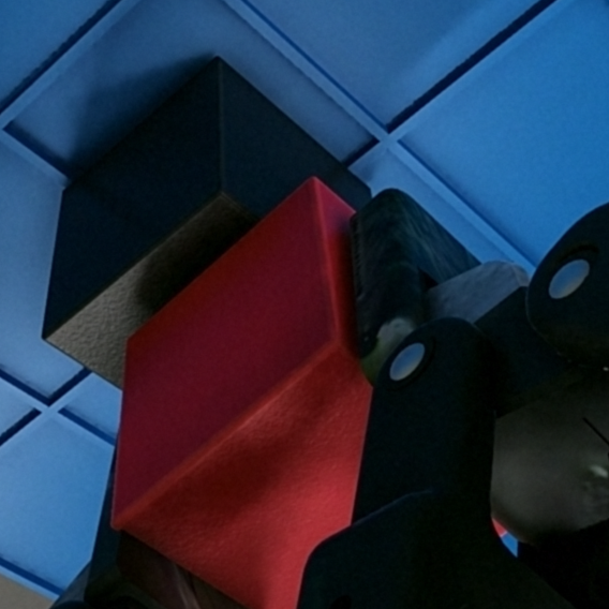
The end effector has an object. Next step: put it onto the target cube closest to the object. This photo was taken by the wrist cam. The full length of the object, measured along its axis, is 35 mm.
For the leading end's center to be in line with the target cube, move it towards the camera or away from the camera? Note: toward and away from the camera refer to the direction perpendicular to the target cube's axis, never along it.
Away

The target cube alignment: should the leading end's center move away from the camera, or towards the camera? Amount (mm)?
Away, 2.8 mm

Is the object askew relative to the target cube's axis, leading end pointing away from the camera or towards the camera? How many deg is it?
Away, 5.7°

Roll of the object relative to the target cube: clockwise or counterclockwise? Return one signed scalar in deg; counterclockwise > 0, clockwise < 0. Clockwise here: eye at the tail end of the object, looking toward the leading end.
0.8

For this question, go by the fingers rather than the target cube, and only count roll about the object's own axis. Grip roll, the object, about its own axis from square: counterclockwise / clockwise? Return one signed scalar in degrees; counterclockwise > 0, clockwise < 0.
0.1

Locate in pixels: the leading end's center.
(310, 332)

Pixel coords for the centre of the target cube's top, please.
(222, 335)

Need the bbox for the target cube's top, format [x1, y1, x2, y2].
[36, 188, 400, 459]

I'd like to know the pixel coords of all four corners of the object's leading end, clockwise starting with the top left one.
(124, 339), (312, 172), (489, 326), (307, 469)

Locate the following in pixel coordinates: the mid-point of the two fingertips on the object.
(293, 343)

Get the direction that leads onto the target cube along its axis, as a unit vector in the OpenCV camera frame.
[-0.11, -0.62, 0.78]

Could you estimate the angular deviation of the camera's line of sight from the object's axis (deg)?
36.4°

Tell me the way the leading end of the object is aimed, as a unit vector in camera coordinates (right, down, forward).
[-0.11, -0.54, 0.84]

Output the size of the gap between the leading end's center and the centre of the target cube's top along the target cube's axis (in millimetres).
3.7 mm

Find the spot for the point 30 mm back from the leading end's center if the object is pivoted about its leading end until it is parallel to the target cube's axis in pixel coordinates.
(327, 504)

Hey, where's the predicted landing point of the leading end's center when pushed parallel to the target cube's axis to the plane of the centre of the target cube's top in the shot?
(308, 314)
